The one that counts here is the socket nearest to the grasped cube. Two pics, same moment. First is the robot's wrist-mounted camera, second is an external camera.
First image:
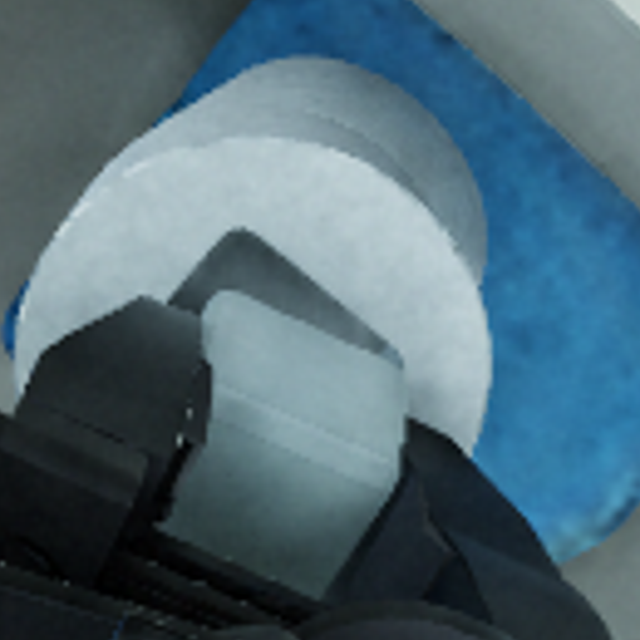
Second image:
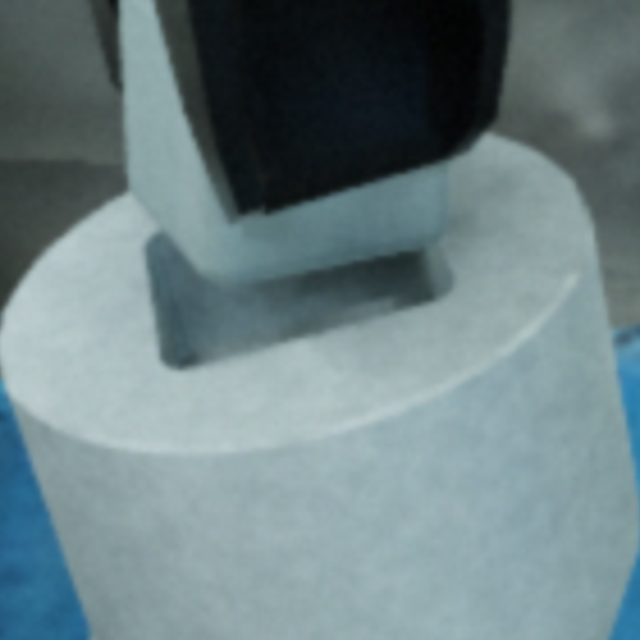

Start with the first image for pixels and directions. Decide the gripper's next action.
Swing the grasped cube's back end 6° right and 11° towards the camera, pivoting on its leading end. Turn it 15° clockwise, as seen from its back end. Move the grasped cube 2 mm left and 3 mm towards the camera. Then push it straight in.
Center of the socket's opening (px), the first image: [252, 377]
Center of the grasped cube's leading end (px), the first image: [272, 405]
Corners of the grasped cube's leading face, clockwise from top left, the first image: [220, 278], [413, 367], [321, 521], [140, 442]
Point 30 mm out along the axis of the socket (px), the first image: [251, 473]
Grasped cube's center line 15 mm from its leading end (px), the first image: [259, 475]
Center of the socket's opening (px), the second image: [292, 262]
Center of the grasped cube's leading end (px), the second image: [285, 221]
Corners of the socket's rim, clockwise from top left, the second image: [141, 235], [404, 165], [461, 294], [163, 376]
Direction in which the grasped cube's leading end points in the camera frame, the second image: [-0.03, 0.92, 0.38]
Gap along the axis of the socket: 3 mm
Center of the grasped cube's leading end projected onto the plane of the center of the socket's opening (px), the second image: [291, 244]
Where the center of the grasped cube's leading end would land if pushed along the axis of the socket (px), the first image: [272, 398]
